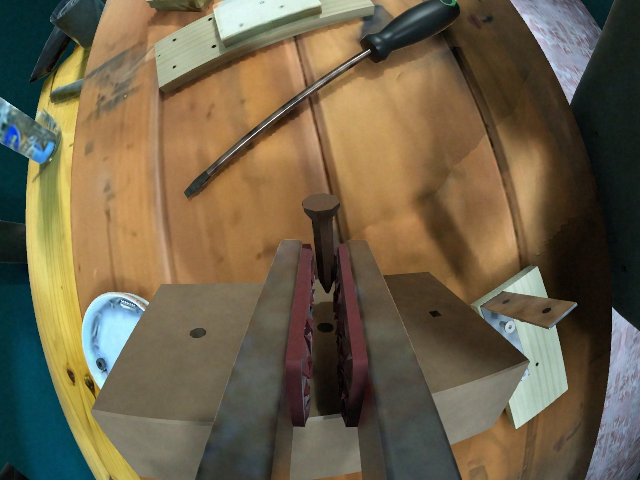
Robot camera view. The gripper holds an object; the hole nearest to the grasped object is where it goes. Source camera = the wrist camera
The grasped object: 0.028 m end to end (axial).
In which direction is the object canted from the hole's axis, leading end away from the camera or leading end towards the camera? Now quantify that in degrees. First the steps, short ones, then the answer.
If it were straight, the object would be seen about 61° from end-on
It's seen about 44° from end-on
Its tail end leans 61 - 44 = 17° towards the camera, so its leading end points away from the camera
Final answer: 17° away
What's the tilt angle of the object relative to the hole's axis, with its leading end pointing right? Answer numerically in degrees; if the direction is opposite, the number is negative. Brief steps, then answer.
Leading end at [327, 292]
20 mm back along its center line: [322, 231]
If it were straight, that would be at [330, 220]
The difference has a component of 7.4 px left
At about 4.2 px/mm, that's 7.4 / 4.2 = 1.8 mm
Its tail end leans asin(1.8 / 20) = 5° that way, so its leading end points right
Final answer: 5
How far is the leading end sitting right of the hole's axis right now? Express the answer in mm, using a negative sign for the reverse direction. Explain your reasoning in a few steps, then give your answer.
Leading end at [327, 292], hole at [325, 327]
Gap along the axis ≈ 11.8 mm
Pushed straight in, it lands at [325, 327]
Its miss has a component of 0.1 px right
Scale that way ≈ 3.44 px/mm
Offset = 0.1 / 3.44 = 0.0 mm
Final answer: 0.0
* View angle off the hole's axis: 54°
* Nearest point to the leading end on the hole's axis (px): [327, 292]
